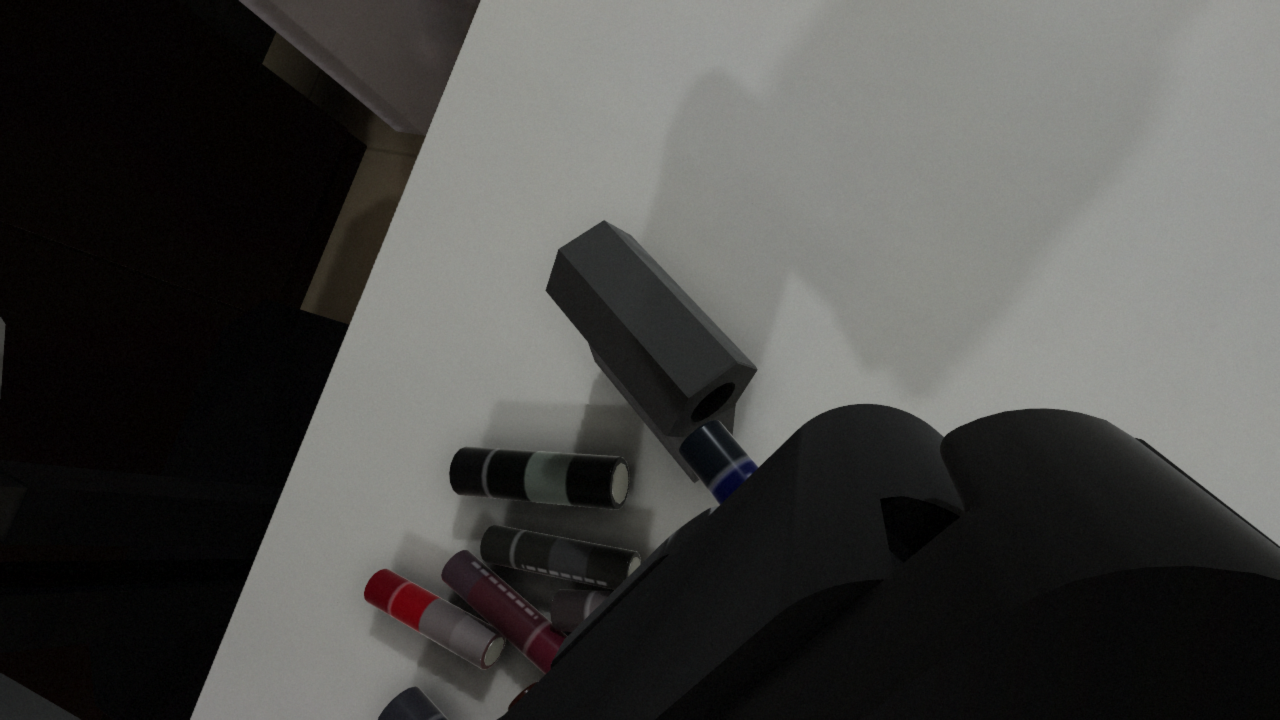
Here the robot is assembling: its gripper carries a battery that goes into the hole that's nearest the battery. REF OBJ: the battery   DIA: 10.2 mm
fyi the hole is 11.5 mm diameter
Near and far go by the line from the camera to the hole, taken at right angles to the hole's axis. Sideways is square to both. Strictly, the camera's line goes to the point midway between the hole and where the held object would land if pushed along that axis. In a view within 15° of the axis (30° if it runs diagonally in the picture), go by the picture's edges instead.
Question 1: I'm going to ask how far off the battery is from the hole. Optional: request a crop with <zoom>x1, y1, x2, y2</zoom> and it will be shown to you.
<zoom>590, 340, 760, 510</zoom>
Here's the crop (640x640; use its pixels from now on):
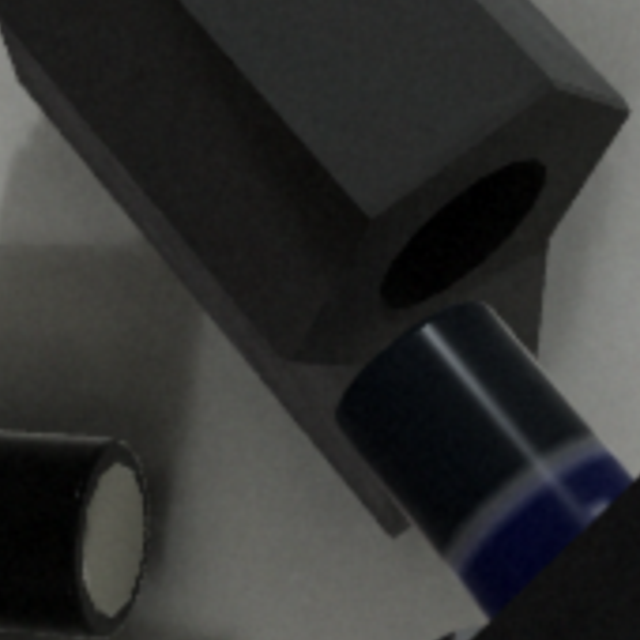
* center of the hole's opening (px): [463, 235]
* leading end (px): [397, 348]
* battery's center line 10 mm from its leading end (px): [516, 493]
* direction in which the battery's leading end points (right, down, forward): [-0.58, -0.70, 0.42]
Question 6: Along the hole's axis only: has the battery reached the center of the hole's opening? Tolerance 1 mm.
no
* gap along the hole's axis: 3 mm
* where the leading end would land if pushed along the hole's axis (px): [360, 305]
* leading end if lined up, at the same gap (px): [500, 276]
